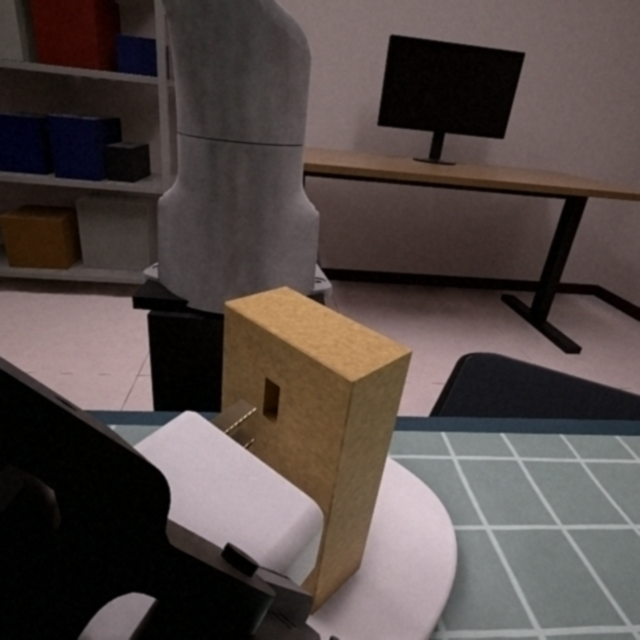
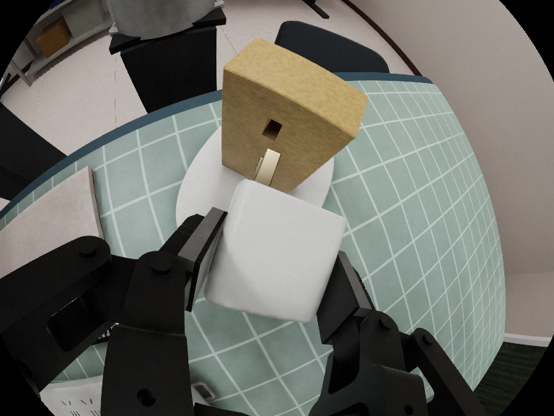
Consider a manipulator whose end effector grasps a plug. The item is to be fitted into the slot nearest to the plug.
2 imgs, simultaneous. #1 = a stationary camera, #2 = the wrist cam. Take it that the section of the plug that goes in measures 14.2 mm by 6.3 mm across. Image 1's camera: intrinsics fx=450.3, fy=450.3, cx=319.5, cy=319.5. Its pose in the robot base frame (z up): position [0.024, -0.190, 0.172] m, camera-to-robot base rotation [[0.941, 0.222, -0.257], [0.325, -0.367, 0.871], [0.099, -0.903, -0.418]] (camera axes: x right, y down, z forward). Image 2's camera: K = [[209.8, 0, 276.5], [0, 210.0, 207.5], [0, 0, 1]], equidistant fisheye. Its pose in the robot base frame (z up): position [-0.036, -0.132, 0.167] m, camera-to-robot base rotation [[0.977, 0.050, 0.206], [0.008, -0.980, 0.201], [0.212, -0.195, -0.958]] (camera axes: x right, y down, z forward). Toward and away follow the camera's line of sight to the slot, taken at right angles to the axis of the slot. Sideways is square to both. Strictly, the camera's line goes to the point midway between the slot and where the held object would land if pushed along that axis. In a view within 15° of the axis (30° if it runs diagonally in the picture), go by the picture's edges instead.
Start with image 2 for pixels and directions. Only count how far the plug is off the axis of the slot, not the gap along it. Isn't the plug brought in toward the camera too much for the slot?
Yes

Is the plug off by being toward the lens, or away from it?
Toward the lens, 3 mm.

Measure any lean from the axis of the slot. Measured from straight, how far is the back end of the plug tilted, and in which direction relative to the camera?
7°, away from the camera

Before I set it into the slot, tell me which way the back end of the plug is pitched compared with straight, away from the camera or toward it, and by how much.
Away from the camera by 7°

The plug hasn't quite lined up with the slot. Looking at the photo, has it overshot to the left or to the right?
It has overshot to the right.

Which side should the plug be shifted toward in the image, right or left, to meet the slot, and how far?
Left, 5 mm

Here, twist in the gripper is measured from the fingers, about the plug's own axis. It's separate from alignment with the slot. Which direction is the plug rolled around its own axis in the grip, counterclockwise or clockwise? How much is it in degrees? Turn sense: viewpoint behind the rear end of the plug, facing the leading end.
7° clockwise

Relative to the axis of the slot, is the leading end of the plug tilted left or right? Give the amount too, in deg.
8° left

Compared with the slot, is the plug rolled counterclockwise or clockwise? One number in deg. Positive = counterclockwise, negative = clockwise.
-6

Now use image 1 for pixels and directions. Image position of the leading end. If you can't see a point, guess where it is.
[248, 420]

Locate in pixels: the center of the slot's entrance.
[271, 401]

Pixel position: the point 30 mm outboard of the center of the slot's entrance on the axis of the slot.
[187, 441]

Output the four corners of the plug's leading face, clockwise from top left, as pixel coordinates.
[241, 397], [257, 408], [255, 442], [240, 430]

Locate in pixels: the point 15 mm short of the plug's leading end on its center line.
[209, 451]

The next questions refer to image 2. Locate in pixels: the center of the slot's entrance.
[271, 130]

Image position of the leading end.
[270, 155]

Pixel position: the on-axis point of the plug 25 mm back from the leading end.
[249, 211]

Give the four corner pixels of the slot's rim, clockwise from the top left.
[267, 117], [282, 124], [274, 141], [261, 134]

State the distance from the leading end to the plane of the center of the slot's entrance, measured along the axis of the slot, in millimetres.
13

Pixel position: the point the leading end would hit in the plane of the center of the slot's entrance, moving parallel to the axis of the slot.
[282, 132]

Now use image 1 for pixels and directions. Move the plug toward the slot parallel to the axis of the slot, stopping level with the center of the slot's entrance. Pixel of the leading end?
[282, 403]

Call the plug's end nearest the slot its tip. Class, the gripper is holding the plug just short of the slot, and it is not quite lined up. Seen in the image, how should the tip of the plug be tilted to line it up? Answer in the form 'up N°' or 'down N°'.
down 11°

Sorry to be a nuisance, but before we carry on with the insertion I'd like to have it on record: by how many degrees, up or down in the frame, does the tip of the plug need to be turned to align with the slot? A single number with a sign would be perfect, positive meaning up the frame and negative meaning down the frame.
-11°

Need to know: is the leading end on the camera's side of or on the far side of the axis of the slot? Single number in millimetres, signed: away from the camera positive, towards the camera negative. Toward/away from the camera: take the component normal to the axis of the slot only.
-5

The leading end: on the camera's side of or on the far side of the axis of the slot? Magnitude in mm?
5 mm to the camera's side
